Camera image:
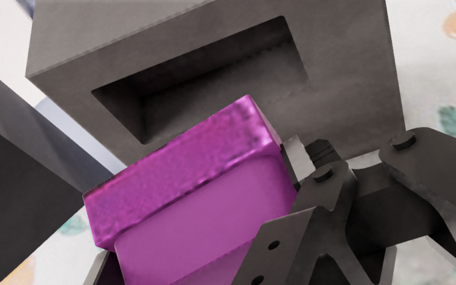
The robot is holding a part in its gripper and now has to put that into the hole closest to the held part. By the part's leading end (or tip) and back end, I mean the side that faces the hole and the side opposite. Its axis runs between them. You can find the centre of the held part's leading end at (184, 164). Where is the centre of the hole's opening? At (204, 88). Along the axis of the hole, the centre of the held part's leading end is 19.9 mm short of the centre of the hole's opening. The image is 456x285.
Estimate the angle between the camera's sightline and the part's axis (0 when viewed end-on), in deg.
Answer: 58
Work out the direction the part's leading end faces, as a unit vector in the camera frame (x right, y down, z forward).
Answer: [-0.36, -0.78, 0.52]
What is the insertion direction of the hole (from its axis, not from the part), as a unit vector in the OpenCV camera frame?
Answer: [-0.12, -0.82, 0.56]
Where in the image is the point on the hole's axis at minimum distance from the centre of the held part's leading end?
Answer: (210, 135)
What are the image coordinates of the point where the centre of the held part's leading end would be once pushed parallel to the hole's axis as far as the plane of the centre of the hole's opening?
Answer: (180, 118)
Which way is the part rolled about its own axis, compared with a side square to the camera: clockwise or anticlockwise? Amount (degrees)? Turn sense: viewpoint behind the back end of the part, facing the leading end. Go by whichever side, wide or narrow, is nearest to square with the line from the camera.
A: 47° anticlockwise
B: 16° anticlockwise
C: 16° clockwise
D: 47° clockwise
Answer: B
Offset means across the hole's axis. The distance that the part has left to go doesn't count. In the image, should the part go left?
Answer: No
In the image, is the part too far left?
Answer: Yes
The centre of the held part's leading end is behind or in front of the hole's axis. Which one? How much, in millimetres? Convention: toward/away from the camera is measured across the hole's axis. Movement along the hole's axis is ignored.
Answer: 14.9 mm behind
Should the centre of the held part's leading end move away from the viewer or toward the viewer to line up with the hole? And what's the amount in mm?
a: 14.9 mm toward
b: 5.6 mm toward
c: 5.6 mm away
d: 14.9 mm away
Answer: a
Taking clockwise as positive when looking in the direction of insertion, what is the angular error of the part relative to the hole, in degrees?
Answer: -3°
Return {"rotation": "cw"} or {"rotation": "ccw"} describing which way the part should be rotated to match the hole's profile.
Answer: {"rotation": "cw"}
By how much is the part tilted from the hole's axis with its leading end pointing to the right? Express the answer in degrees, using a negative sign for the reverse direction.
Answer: -14
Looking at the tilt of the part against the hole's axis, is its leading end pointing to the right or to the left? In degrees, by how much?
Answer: 14° left
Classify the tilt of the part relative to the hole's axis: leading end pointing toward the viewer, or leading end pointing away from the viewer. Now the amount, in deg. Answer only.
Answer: 1° toward
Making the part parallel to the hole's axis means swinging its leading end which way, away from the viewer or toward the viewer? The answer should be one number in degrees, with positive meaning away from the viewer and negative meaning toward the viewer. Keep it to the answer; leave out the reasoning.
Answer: 1
